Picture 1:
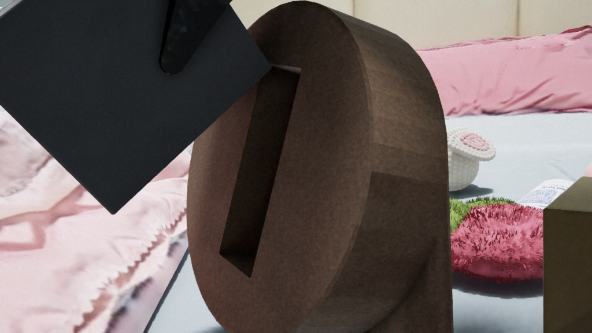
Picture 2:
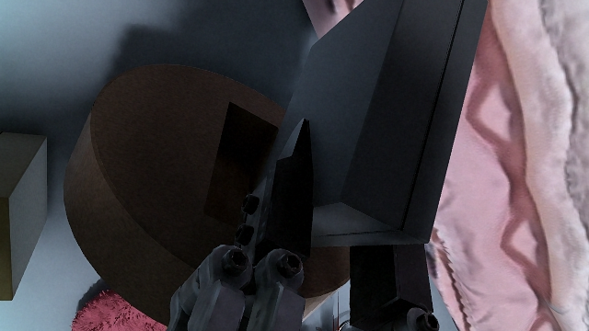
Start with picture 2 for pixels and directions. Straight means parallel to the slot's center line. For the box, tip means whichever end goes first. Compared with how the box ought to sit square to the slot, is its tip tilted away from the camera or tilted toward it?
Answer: Away from the camera
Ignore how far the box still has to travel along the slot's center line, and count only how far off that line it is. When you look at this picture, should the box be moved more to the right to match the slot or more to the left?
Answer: left
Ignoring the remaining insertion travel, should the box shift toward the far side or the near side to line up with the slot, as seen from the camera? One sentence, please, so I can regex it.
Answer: It should shift toward the far side.
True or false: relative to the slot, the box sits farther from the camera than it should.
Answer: False
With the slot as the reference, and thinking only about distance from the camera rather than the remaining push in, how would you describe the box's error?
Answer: Closer to the camera than the target
